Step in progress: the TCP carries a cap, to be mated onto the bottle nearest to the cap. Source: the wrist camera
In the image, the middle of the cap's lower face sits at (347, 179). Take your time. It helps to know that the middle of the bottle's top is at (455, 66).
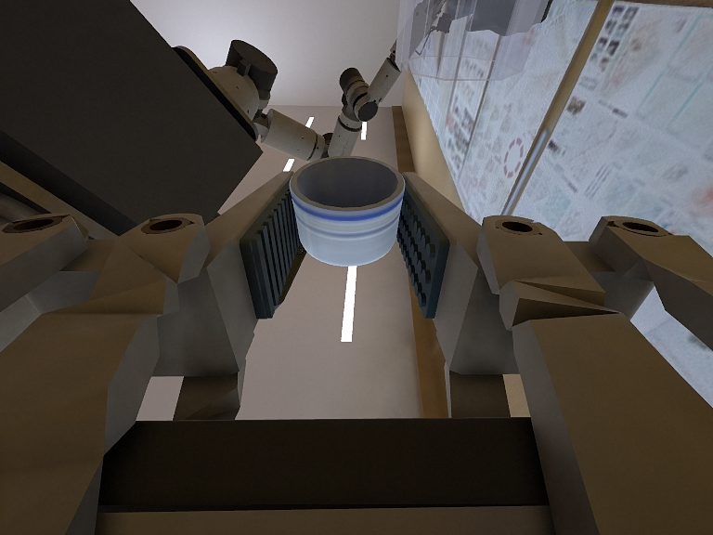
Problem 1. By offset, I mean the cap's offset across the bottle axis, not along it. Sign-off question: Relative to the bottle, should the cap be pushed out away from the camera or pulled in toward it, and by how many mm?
Out away from the camera, 5.8 mm
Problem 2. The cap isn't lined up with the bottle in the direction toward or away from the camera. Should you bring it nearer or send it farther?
Farther
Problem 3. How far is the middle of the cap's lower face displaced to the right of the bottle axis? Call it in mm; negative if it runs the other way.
-24.8
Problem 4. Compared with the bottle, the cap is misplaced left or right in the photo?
Left
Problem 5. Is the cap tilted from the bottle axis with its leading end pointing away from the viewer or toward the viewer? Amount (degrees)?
away, 1°
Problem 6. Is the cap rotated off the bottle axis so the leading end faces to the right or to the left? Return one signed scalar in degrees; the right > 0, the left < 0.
1
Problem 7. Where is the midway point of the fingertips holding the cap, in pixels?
(348, 201)
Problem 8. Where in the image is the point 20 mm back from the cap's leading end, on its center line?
(348, 233)
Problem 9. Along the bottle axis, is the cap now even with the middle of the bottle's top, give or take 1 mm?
no
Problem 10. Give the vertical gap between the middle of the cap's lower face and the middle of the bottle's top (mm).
26.7 mm
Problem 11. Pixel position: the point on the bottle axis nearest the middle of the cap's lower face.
(431, 175)
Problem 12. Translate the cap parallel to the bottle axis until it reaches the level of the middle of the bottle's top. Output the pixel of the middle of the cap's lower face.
(344, 68)
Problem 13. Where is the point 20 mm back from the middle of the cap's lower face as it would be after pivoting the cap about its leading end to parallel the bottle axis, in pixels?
(348, 232)
